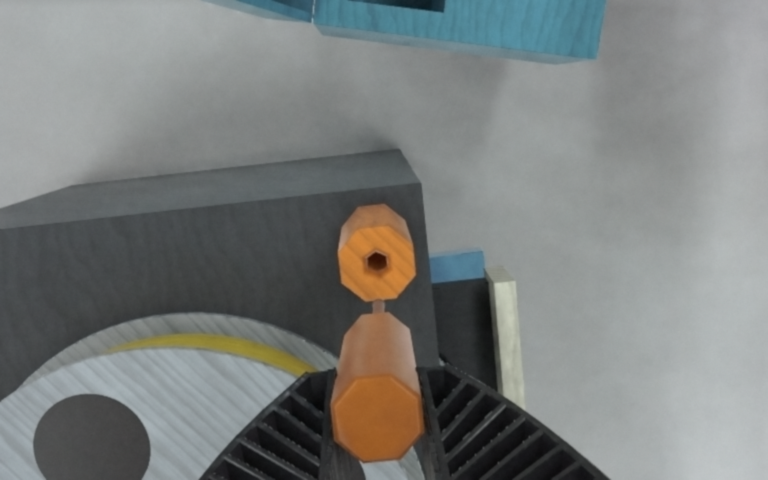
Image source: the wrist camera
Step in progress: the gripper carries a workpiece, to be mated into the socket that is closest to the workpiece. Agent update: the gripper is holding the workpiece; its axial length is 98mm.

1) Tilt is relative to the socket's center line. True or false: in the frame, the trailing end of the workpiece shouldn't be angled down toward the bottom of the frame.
False
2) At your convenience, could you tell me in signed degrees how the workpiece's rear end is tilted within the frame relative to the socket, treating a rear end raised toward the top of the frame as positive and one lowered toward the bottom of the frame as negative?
+5°
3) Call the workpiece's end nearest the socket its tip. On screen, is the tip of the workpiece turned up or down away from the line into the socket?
down
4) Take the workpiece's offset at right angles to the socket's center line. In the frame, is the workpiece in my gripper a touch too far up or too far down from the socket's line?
down
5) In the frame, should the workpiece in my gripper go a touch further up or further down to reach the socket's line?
up
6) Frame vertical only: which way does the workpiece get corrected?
Toward the top
